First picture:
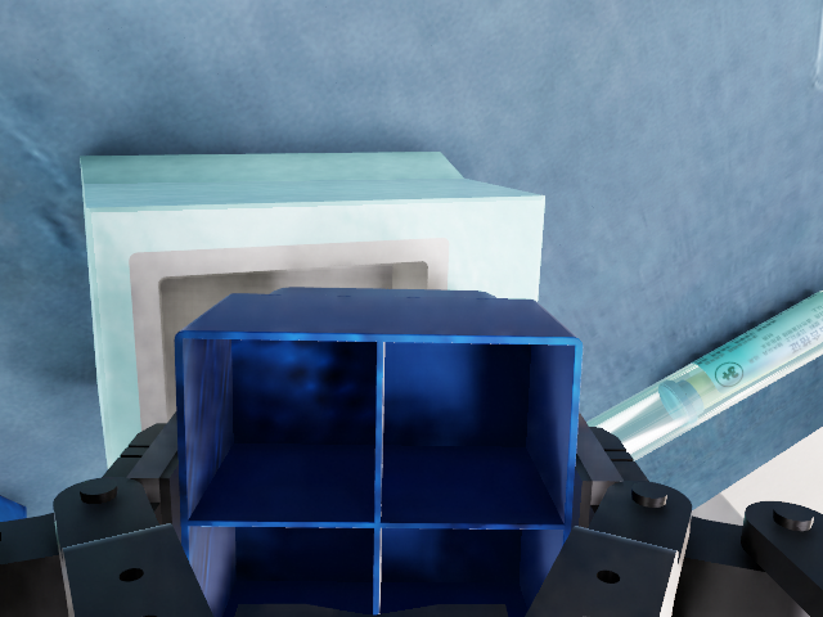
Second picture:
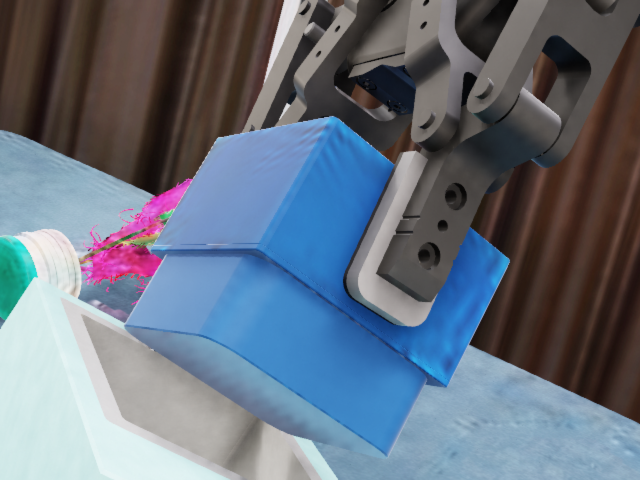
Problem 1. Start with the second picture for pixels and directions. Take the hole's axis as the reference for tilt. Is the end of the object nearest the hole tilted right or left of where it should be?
right
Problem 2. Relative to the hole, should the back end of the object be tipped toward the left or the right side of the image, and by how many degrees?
Toward the right side, 5 degrees
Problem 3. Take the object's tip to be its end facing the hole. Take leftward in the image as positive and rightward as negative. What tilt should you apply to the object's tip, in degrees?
5°
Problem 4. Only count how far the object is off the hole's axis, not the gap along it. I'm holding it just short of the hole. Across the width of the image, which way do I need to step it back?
To the left.
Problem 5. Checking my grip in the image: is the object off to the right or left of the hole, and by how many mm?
Right, 6.9 mm
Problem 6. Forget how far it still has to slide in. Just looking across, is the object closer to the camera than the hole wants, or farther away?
closer
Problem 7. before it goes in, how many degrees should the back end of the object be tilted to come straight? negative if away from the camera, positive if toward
+22°
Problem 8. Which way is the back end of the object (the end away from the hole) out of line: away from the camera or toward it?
Away from the camera
